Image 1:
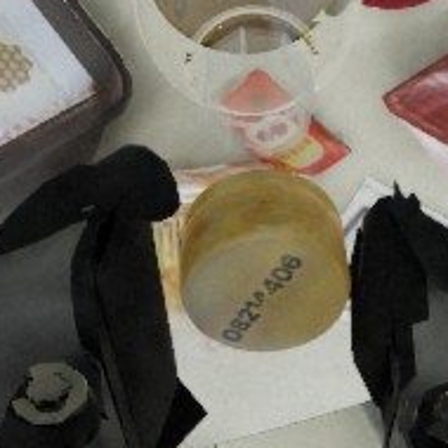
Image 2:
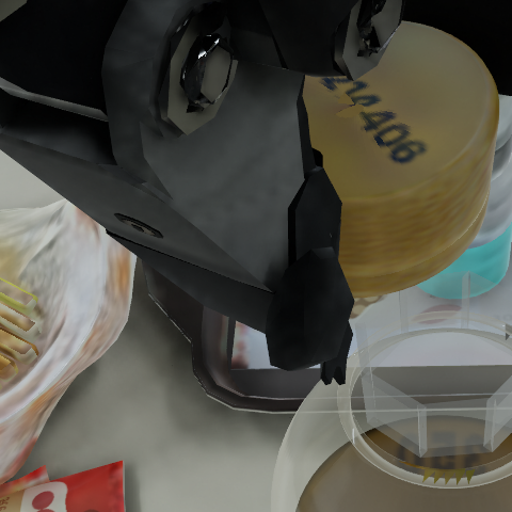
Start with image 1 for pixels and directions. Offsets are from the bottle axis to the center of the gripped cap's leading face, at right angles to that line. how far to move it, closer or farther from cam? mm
closer, 11.7 mm
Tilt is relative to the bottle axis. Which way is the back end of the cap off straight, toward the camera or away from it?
Toward the camera, by 3°.
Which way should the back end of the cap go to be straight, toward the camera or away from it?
Away from the camera, by 3°.
